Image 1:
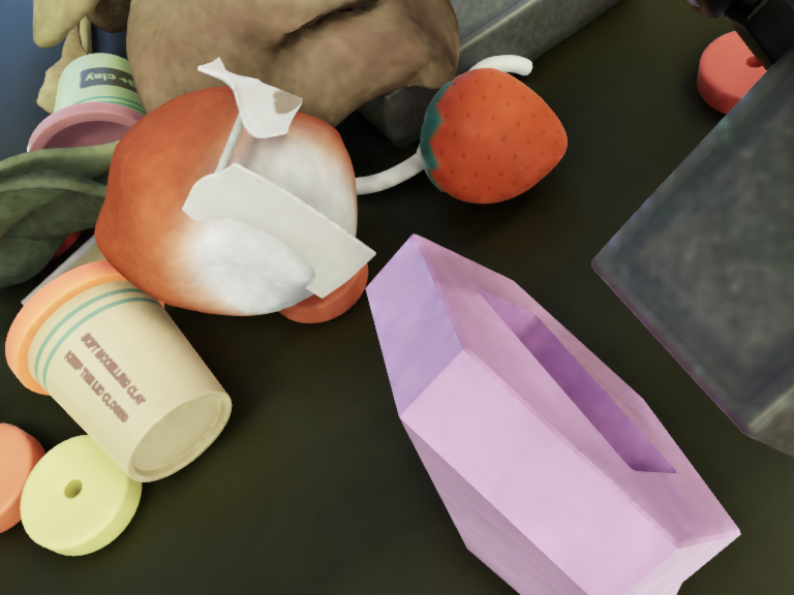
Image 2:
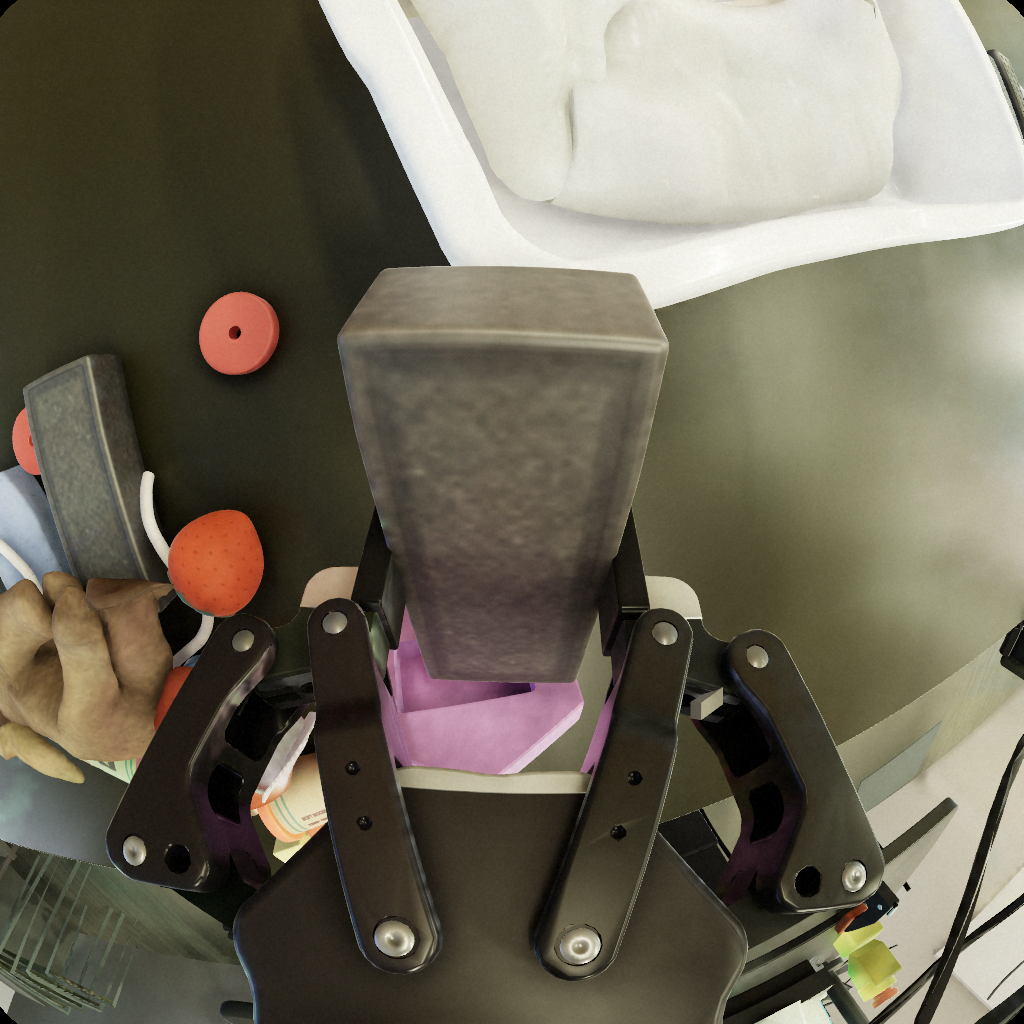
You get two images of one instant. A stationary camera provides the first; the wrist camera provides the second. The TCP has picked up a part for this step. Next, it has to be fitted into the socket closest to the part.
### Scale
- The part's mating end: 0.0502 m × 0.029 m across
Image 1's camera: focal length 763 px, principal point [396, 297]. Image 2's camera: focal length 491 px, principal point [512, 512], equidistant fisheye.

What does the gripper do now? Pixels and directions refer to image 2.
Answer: Tilt the part's back end 3° away from the camera, pivoting on its leading end. Turn it 13° counterclockwise, as seen from its back end. Move the part 16 mm left and 4 mm away from the camera. Then guide it straight in.

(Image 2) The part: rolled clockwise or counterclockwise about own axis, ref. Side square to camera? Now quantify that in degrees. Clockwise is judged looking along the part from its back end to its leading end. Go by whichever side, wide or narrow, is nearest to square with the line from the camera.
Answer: 2° clockwise

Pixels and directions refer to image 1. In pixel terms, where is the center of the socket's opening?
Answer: [575, 379]

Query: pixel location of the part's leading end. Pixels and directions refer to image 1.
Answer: [690, 360]

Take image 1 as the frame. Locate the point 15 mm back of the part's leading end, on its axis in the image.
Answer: [747, 306]

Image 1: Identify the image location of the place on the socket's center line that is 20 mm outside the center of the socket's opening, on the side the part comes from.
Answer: [640, 316]

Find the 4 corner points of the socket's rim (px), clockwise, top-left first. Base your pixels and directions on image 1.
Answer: [474, 287], [534, 312], [678, 473], [632, 470]

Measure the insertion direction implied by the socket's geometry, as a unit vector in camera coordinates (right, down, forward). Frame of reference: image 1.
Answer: [-0.64, 0.72, 0.28]

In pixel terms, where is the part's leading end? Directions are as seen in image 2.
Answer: [503, 646]

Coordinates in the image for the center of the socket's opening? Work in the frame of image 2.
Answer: [461, 667]

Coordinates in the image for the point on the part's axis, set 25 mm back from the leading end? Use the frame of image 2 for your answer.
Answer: [503, 610]

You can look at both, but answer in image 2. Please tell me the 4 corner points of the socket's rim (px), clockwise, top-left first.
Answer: [392, 643], [518, 623], [536, 690], [398, 713]

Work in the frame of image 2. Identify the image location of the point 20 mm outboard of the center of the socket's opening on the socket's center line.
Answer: [456, 641]

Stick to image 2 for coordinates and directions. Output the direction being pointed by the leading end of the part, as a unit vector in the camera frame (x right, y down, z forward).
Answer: [-0.02, 0.67, 0.74]

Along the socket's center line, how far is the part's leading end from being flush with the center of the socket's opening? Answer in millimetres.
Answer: 21 mm

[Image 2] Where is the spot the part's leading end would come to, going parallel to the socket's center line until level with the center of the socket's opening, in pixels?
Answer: [504, 673]

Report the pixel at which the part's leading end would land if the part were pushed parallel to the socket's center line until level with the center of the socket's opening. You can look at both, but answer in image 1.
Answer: [613, 431]

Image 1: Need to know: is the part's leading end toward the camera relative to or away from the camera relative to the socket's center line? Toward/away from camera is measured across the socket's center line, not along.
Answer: Toward
